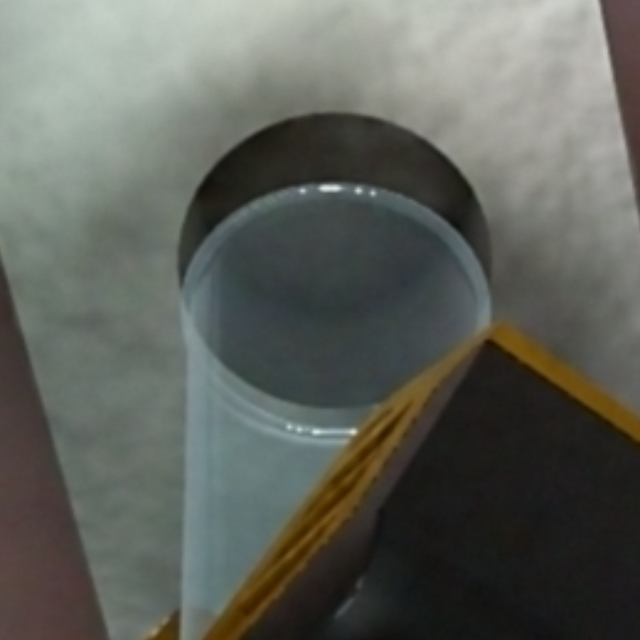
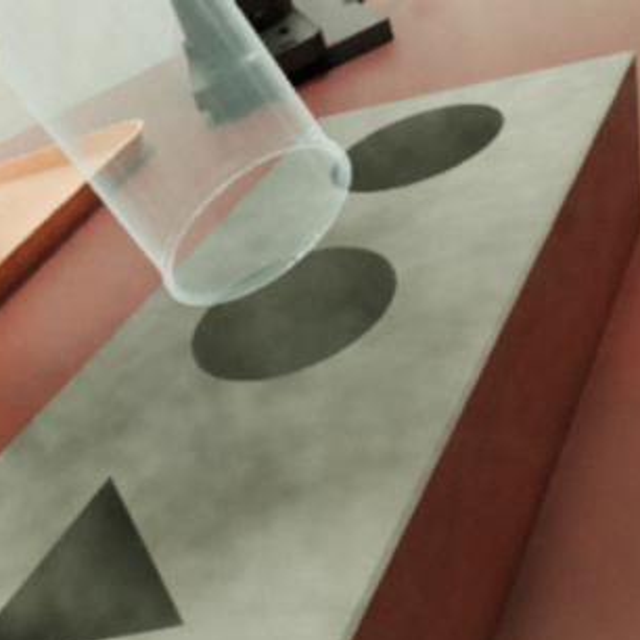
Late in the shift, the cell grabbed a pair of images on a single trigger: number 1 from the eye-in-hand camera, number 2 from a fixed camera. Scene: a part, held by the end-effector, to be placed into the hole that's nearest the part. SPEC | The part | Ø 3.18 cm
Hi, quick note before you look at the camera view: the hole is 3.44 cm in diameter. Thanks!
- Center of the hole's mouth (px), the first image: (334, 263)
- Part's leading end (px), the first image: (335, 312)
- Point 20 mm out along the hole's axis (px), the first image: (335, 329)
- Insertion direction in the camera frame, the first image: [0.01, -0.33, 0.94]
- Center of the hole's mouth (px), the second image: (288, 308)
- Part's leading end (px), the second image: (253, 222)
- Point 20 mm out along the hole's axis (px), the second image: (240, 196)
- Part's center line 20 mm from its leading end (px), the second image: (169, 110)
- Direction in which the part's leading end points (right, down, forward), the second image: [0.56, 0.55, 0.62]
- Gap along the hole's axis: 15.5 mm
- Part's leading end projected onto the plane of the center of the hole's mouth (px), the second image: (289, 307)
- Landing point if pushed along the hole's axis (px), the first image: (335, 262)

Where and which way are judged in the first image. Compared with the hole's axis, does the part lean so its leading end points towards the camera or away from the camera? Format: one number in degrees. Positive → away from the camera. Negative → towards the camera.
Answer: -13.9

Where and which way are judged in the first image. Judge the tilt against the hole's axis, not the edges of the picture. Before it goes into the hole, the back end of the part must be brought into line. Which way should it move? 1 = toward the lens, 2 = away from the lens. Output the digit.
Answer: 1

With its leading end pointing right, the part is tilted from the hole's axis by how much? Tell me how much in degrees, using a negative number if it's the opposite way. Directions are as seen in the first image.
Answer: 1.4
